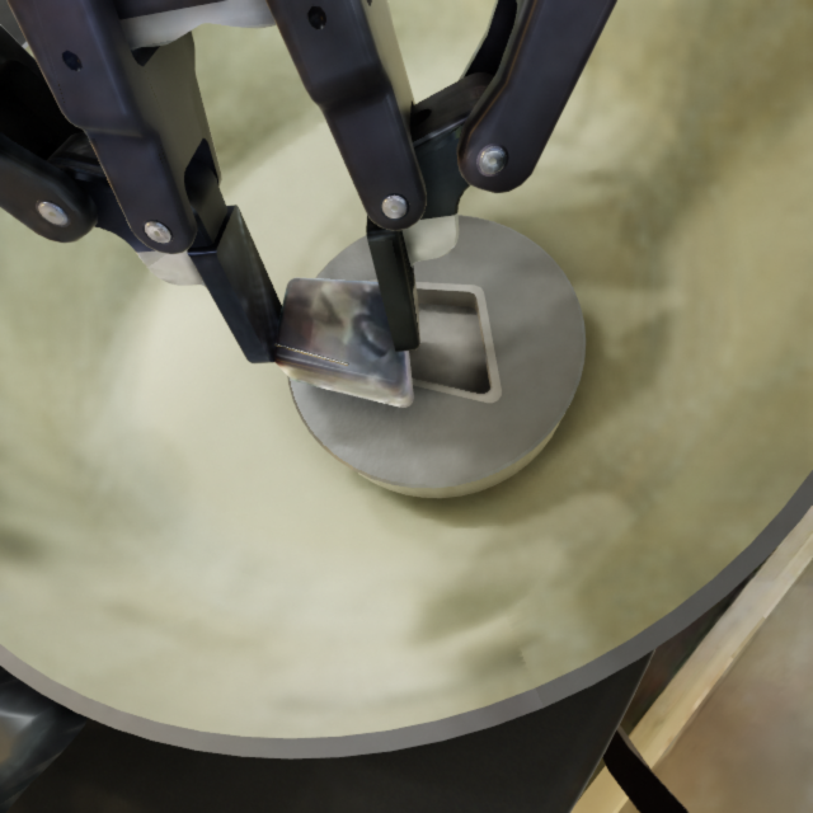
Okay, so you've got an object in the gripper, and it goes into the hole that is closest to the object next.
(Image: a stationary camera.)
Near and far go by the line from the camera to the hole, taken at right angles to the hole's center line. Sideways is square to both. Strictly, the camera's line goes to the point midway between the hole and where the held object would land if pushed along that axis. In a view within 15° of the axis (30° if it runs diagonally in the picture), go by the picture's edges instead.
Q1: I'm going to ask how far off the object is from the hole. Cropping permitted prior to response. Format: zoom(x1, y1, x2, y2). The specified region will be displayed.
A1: zoom(130, 170, 500, 540)
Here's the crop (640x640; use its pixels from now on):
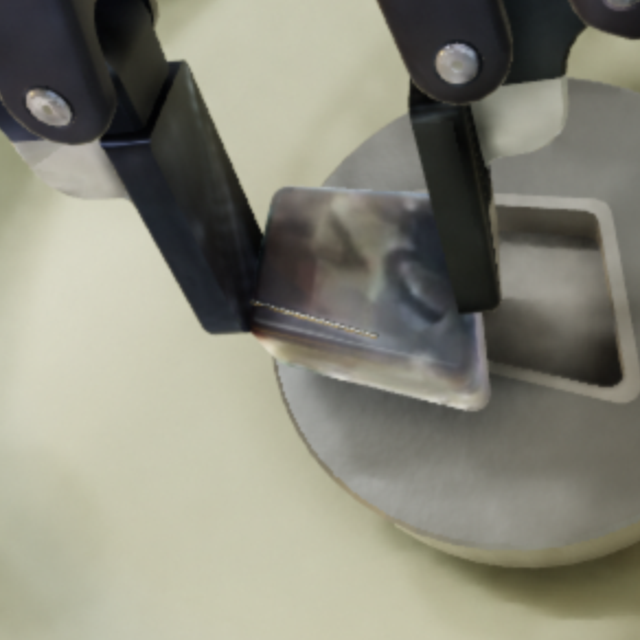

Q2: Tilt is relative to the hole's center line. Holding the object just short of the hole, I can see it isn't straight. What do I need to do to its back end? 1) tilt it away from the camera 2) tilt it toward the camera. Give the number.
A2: 2

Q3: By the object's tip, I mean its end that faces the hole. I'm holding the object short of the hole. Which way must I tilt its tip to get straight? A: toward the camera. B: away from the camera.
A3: B

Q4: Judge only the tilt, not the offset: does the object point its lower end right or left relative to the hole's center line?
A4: left

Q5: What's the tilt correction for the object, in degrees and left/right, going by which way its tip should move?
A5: 2° right

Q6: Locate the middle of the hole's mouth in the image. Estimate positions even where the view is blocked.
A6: (513, 288)

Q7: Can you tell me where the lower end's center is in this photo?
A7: (390, 316)

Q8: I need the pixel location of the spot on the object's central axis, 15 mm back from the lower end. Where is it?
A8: (365, 274)

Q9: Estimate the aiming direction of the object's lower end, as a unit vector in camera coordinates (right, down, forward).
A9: [0.16, 0.36, 0.92]

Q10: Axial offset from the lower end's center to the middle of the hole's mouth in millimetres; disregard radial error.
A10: 4.9 mm

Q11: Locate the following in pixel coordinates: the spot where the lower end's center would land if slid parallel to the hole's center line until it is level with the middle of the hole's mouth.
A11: (397, 327)
